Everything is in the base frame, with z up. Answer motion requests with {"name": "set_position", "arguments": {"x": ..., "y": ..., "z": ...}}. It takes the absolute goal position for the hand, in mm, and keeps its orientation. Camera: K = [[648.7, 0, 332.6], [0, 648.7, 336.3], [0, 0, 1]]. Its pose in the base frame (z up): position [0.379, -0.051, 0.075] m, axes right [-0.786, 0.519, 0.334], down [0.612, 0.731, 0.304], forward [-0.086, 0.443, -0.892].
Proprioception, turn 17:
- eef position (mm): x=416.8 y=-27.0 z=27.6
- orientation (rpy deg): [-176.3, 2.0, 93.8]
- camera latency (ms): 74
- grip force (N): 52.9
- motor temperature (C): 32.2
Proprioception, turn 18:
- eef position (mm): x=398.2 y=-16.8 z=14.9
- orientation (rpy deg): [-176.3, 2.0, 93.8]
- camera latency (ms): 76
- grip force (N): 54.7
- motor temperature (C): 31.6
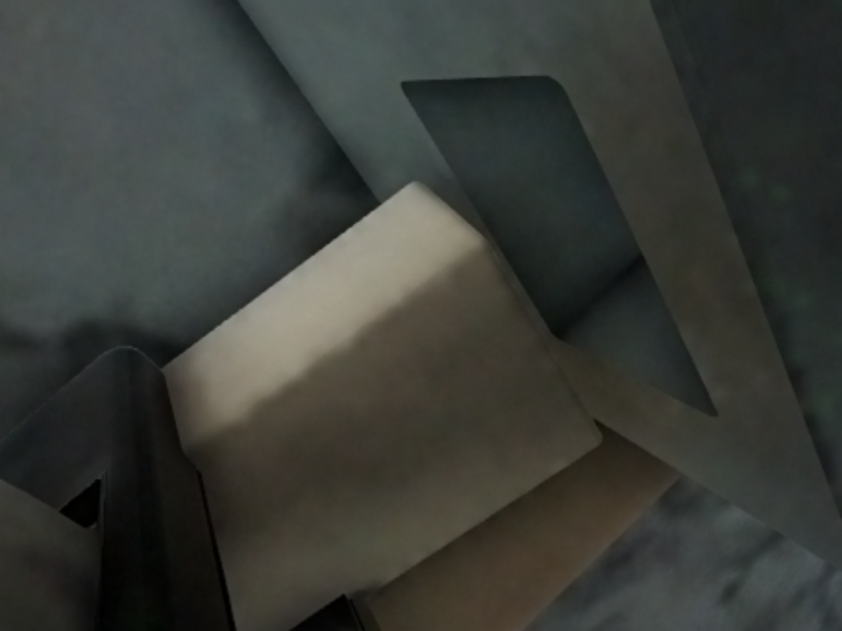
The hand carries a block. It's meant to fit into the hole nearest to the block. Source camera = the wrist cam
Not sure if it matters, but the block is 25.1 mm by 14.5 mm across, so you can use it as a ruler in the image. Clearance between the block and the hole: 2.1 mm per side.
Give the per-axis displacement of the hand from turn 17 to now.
x=-18.6 y=10.2 z=-12.7

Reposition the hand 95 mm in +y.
{"name": "set_position", "arguments": {"x": 398.2, "y": 78.2, "z": 14.9}}

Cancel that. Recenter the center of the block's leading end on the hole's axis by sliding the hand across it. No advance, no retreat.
{"name": "set_position", "arguments": {"x": 398.7, "y": -23.0, "z": 21.2}}
